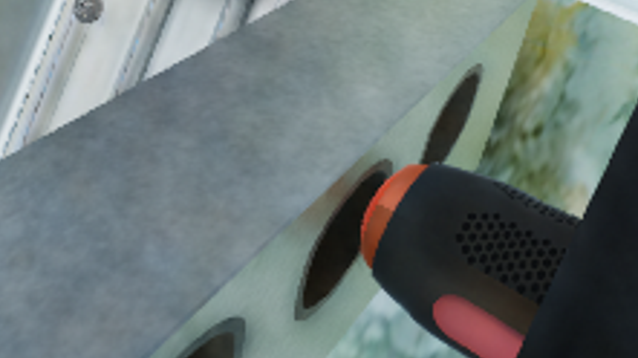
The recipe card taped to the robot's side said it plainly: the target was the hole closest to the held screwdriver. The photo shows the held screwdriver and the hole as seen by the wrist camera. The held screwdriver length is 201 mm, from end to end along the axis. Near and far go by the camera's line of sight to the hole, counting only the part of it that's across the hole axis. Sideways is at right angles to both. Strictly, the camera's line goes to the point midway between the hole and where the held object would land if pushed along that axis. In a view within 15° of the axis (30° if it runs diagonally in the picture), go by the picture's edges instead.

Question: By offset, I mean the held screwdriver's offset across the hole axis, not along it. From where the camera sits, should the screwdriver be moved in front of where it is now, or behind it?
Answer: behind

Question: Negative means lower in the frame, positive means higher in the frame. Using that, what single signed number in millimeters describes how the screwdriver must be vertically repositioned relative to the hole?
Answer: -8.4 mm

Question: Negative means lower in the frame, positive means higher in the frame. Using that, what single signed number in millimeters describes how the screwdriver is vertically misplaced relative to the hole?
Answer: +8.4 mm

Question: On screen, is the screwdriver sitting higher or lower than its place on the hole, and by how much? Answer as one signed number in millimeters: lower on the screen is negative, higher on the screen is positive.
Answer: +8.4 mm
